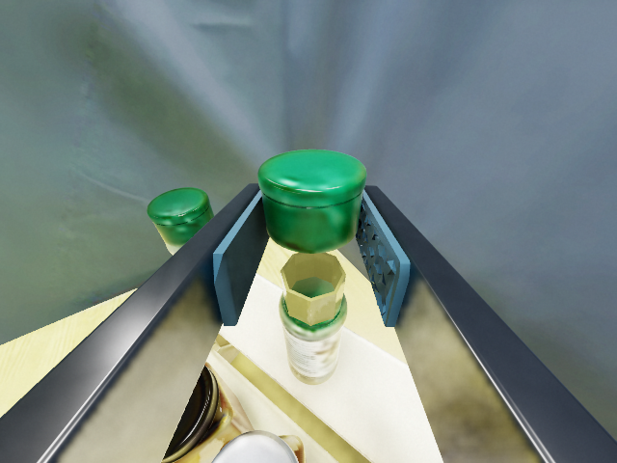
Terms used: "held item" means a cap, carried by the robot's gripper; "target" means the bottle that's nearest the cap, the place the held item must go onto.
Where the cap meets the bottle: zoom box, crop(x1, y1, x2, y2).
crop(190, 120, 420, 350)
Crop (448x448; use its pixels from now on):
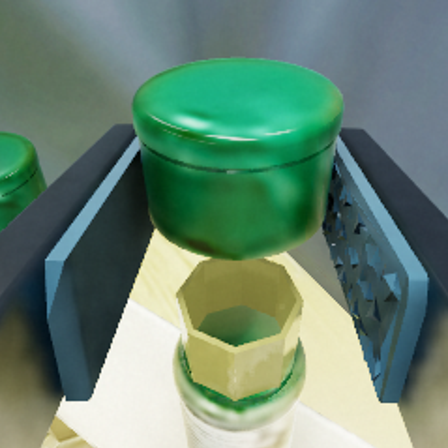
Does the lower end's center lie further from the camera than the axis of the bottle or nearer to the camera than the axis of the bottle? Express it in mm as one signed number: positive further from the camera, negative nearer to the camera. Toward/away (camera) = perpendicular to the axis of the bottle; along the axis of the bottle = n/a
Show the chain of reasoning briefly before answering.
Lower end at (237, 202), bottle at (238, 296)
Gap along the axis ≈ 24.4 mm
Pushed straight on, it lands at (237, 283)
Its miss has a component of 12.9 px further from the camera
Scale that way ≈ 3.4 px/mm
Offset = 12.9 / 3.4 = 3.8 mm
Final answer: +3.8
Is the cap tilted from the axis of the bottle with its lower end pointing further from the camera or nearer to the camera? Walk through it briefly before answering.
If it were straight, the cap would be seen about 51° from end-on
It's seen about 54° from end-on
Its top leans 54 - 51 = 3° further from the camera, so its lower end points nearer to the camera
Final answer: Nearer
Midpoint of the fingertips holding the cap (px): (237, 171)
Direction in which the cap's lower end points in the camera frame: [0.01, 0.79, 0.61]
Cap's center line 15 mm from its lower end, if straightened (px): (236, 136)
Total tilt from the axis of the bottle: 4°
